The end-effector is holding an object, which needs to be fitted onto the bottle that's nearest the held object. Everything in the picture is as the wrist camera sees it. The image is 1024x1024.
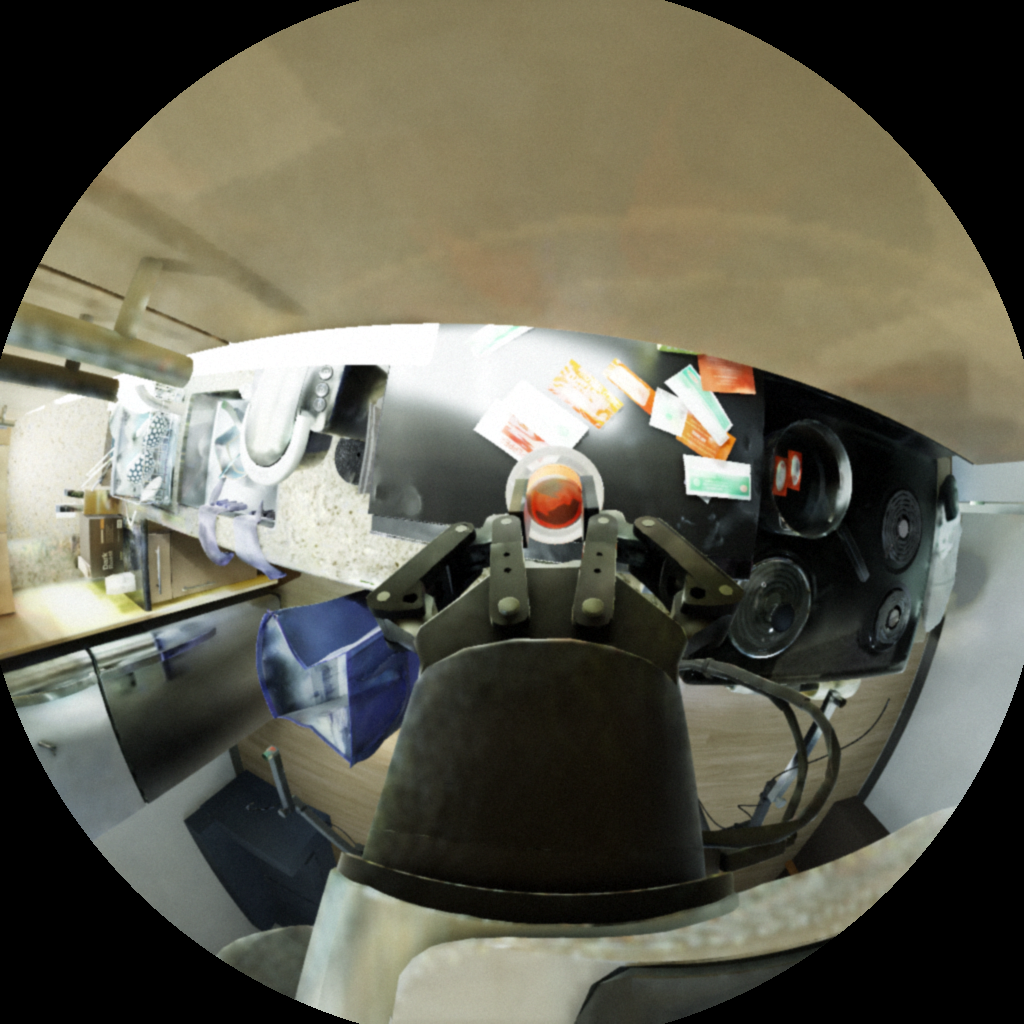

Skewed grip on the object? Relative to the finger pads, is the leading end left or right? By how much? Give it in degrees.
1° left
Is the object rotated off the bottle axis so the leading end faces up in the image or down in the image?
Up
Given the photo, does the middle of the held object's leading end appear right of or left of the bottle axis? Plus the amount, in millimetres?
1 mm right
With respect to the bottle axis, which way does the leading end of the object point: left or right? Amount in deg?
1° left
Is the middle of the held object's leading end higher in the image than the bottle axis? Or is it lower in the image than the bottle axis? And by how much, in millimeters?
1 mm higher
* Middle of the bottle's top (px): (554, 492)
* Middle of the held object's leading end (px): (554, 490)
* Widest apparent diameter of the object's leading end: 56 px
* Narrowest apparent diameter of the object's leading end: 52 px
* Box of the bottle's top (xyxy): [525, 463, 583, 521]
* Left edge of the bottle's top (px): (524, 492)
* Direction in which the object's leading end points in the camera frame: [0.10, -0.41, 0.91]
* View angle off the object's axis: 21°
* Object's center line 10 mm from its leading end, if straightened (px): (554, 490)
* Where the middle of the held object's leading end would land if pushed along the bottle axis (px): (555, 491)
